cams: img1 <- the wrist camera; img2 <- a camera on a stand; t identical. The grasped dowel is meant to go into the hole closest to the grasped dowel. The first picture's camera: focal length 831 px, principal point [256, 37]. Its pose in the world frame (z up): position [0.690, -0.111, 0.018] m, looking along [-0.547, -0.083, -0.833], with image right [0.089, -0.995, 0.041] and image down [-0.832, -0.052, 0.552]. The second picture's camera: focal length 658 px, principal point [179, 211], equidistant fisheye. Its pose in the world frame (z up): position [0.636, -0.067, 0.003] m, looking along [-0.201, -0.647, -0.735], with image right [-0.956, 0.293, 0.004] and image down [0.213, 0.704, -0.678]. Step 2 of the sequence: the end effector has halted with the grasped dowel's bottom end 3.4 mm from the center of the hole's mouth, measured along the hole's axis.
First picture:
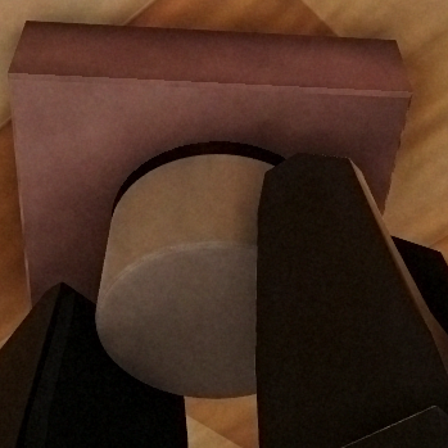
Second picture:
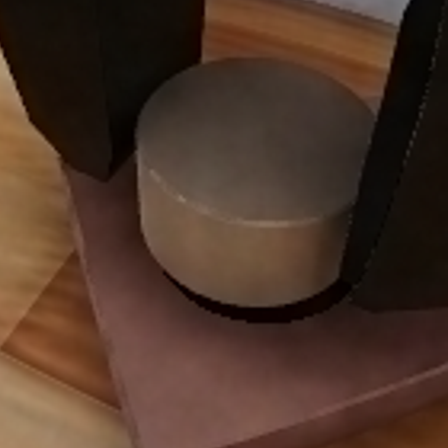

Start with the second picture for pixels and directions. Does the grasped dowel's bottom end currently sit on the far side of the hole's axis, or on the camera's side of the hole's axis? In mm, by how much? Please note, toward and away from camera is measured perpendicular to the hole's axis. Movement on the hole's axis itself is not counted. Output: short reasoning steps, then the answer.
The second picture: leading end at [251, 216], hole at [261, 231]
The first picture: leading end at [218, 232], hole at [217, 221]
Let g be the gap along the axis, d the offset away from the second picture's camera, and s the offset to the right in the second picture
s ≈ -1.4 mm
In the second picture it looks 1.7 mm out along the axis: 0.66 g + 0.75 d + 0.01 s = 1.7
In the first picture it looks 0.1 mm across the axis (right is positive): 0.86 d - 0.52 s = 0.1
Solving: g = 3.4 mm, d = -0.7 mm
=> Camera's side, 0.7 mm

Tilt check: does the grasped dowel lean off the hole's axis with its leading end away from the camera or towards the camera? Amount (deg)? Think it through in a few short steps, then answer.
If it were straight, the grasped dowel would be seen about 43° from end-on
It's seen about 41° from end-on
Its rear end leans 43 - 41 = 2° towards the camera, so its leading end points away from the camera
=> Away, 2°

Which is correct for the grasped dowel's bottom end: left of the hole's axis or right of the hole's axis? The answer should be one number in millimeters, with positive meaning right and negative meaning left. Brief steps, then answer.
Leading end at [251, 216], hole at [261, 231]
Gap along the axis ≈ 3.4 mm
Pushed straight in, it lands at [249, 234]
Its miss has a component of 11.1 px left
Scale that way ≈ 7.9 px/mm
Offset = 11.1 / 7.9 = 1.4 mm
=> -1.4

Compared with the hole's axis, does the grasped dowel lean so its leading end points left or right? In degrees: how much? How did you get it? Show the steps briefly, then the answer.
Leading end at [251, 216]
10 mm back along its center line: [259, 157]
If it were straight, that would be at [259, 156]
The difference has a component of 0.1 px right
At about 8.99 px/mm, that's 0.1 / 8.99 = 0.0 mm
Its rear end leans asin(0.0 / 10) = 0° that way
=> 0°
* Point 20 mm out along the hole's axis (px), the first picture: [218, 354]
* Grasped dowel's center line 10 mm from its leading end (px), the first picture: [216, 296]
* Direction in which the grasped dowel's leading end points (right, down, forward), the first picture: [-0.02, -0.54, 0.84]
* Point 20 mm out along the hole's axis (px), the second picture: [278, 107]
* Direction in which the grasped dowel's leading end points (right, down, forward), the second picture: [0.00, 0.66, 0.75]
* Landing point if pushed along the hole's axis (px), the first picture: [218, 213]

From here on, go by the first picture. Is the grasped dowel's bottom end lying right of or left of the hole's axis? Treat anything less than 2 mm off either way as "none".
none
